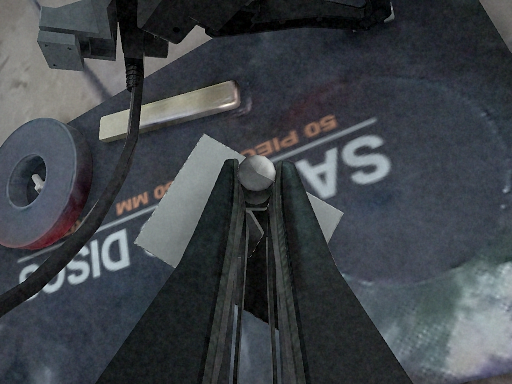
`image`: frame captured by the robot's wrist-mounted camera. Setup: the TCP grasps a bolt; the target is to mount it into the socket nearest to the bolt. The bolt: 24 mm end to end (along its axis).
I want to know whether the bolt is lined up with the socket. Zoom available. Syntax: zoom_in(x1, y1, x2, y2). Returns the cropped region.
zoom_in(160, 90, 340, 270)
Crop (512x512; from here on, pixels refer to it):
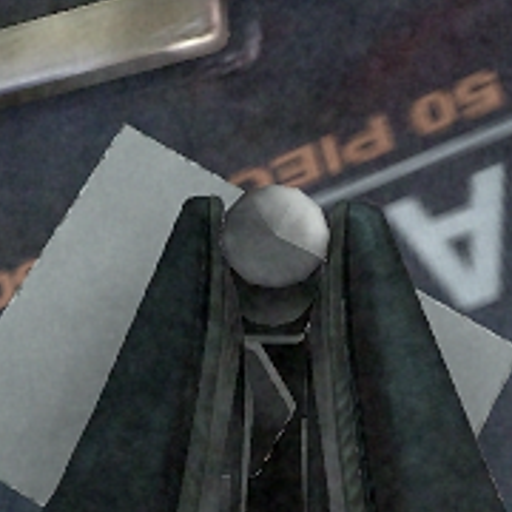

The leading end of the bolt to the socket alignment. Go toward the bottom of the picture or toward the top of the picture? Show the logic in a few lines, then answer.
Leading end at (270, 294), socket at (211, 403)
Gap along the axis ≈ 2.3 mm
Pushed straight in, it lands at (270, 298)
Its miss has a component of 105.4 px toward the top of the picture
Scale that way ≈ 9.46 px/mm
Offset = 105.4 / 9.46 = 11.1 mm
=> Down

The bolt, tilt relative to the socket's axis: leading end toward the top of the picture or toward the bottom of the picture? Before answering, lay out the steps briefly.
Leading end at (270, 294)
20 mm back along its center line: (276, 247)
If it were straight, that would be at (274, 253)
The difference has a component of 6.2 px toward the top of the picture
At about 11.64 px/mm, that's 6.2 / 11.64 = 0.5 mm
Its back end leans asin(0.5 / 20) = 1° that way, so its leading end points toward the bottom of the picture
=> Down

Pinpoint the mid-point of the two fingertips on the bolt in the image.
(271, 251)

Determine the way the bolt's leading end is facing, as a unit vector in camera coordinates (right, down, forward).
[-0.02, 0.20, 0.98]

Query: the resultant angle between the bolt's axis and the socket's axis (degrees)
2 degrees
